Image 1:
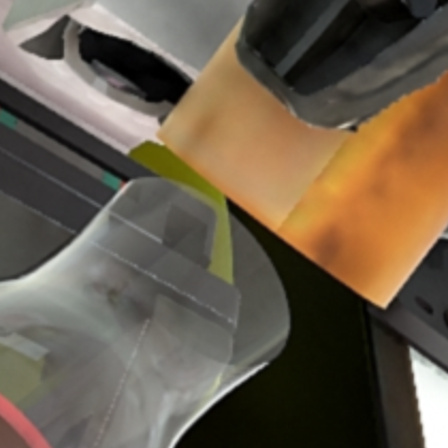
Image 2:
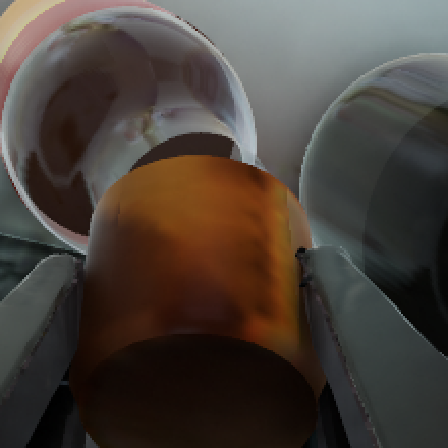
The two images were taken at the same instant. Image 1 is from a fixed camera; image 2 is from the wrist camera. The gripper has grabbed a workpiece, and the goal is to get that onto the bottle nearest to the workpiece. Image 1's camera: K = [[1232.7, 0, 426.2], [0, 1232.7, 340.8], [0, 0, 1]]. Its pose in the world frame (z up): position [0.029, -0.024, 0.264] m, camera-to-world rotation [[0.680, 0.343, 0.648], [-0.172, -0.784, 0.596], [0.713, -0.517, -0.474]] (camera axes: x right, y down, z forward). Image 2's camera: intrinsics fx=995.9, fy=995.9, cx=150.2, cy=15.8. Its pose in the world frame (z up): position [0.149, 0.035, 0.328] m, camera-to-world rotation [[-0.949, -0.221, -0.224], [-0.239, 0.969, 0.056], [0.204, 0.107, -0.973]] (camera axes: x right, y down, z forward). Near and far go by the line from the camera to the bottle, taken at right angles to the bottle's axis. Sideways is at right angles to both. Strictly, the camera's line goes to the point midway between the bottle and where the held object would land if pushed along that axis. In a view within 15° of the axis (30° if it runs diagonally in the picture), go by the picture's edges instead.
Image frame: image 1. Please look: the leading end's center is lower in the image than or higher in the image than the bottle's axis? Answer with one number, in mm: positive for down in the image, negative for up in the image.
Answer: 1.0

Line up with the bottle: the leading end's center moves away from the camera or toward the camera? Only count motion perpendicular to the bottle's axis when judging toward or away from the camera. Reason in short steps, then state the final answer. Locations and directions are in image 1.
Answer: Image 1: leading end at (272, 222), bottle at (203, 269)
Image 2: leading end at (199, 239), bottle at (196, 214)
Let g be the gap along the axis, d the offset away from image 1's camera, and s the offset downward in image 1
s ≈ 1.0 mm
In image 1 it looks 9.3 mm out along the axis: 0.83 g + 0.56 d = 9.3
In image 2 it looks -2.0 mm across the axis (right is positive): -1.0 d - 0.01 s = -2.0
Solving: g = 9.9 mm, d = 2.0 mm
Final answer: Toward

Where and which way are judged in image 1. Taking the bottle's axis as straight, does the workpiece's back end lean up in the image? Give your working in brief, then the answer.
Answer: Leading end at (272, 222)
10 mm back along its center line: (325, 151)
If it were straight, that would be at (332, 170)
The difference has a component of 18.8 px up in the image
At about 9.14 px/mm, that's 18.8 / 9.14 = 2.1 mm
Its back end leans asin(2.1 / 10) = 12° that way, so its leading end points down in the image
Final answer: Yes

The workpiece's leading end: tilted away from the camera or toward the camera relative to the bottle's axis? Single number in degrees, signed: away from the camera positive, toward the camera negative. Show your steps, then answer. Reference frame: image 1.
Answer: If it were straight, the workpiece would be seen about 60° from end-on
It's seen about 87° from end-on
Its back end leans 87 - 60 = 27° away from the camera, so its leading end points toward the camera
Final answer: -27
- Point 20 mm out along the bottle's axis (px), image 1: (320, 168)
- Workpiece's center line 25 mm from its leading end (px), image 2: (197, 386)
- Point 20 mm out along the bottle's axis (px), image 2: (233, 259)
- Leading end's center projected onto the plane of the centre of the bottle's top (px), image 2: (183, 218)
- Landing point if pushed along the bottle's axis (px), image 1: (216, 270)

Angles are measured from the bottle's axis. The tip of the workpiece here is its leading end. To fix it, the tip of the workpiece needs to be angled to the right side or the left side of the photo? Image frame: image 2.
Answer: It needs to be angled to the left side.

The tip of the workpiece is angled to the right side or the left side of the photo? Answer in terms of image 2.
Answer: It is angled to the right side.
